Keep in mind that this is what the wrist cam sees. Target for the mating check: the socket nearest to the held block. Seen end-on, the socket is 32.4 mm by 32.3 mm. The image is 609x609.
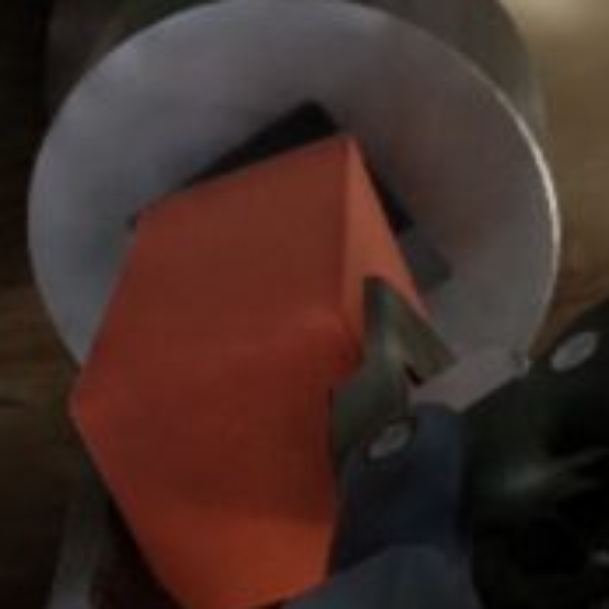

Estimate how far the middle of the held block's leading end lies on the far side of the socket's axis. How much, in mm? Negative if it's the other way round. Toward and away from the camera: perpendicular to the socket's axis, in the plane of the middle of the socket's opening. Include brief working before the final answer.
Leading end at (285, 263), socket at (289, 249)
Gap along the axis ≈ 4.2 mm
Pushed straight in, it lands at (288, 249)
Its miss has a component of 0.2 px closer to the camera
Scale that way ≈ 6.54 px/mm
Offset = 0.2 / 6.54 = 0.0 mm
Answer: 0.0

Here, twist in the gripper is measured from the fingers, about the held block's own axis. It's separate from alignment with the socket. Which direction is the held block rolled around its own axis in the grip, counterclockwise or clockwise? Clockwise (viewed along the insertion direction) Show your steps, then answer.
Across its leading end, its midline runs from (183, 298) to (390, 226)
Square in the fingers, that would run from (197, 320) to (377, 203)
So it's rolled about 14° clockwise
Answer: Clockwise

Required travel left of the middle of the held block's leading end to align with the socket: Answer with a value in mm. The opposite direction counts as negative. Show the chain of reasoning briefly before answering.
Leading end at (285, 263), socket at (289, 249)
Gap along the axis ≈ 4.2 mm
Pushed straight in, it lands at (288, 249)
Its miss has a component of 0.8 px left
Scale that way ≈ 7.43 px/mm
Offset = 0.8 / 7.43 = 0.1 mm
Answer: -0.1

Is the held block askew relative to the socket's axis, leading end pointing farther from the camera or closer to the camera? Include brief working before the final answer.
Leading end at (285, 263)
50 mm back along its center line: (261, 438)
If it were straight, that would be at (242, 474)
The difference has a component of 37.4 px closer to the camera
At about 7.65 px/mm, that's 37.4 / 7.65 = 4.9 mm
Its rear end leans asin(4.9 / 50) = 6° that way, so its leading end points farther from the camera
Answer: Farther

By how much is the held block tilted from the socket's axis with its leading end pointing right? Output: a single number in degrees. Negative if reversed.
-1

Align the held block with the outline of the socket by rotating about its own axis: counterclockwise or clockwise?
Counterclockwise

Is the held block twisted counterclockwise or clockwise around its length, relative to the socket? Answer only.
Clockwise
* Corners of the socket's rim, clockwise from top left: (122, 221), (312, 95), (457, 274), (268, 390)
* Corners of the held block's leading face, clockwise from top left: (140, 201), (349, 126), (429, 321), (225, 390)
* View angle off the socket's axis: 27°
